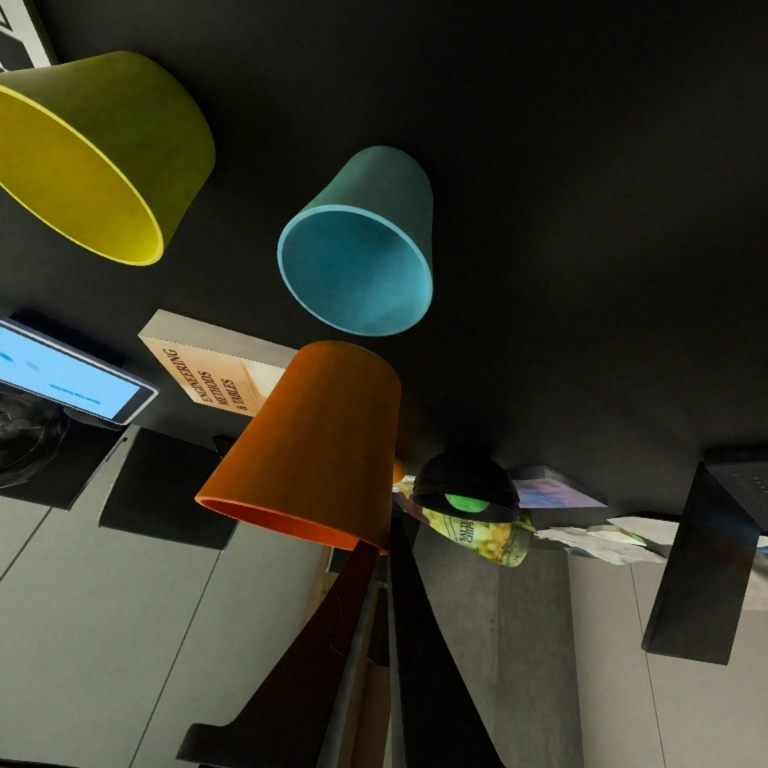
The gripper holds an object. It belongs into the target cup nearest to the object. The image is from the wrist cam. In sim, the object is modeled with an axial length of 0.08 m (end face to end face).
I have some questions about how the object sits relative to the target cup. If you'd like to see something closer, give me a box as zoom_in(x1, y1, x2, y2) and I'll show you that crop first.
zoom_in(150, 180, 600, 630)
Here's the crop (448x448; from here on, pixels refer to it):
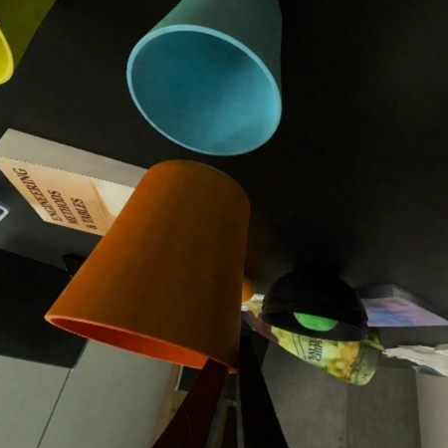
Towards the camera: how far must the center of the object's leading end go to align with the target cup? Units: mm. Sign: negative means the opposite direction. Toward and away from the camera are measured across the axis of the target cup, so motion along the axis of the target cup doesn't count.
32
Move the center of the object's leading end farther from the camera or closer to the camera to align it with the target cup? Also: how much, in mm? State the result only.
closer, 32 mm
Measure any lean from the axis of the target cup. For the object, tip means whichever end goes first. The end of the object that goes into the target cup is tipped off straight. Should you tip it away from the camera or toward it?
toward
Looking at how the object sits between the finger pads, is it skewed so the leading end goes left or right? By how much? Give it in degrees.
right, 6.5°
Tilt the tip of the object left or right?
Left
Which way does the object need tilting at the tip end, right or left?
Left
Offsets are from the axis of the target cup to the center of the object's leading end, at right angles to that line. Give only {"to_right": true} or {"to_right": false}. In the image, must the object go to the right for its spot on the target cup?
{"to_right": false}
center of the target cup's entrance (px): [203, 104]
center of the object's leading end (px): [198, 193]
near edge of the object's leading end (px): [210, 163]
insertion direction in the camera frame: [0.21, -0.84, 0.49]
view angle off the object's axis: 57.2°
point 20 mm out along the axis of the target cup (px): [192, 133]
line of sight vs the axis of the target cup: 44.9°
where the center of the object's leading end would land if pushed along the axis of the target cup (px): [212, 150]
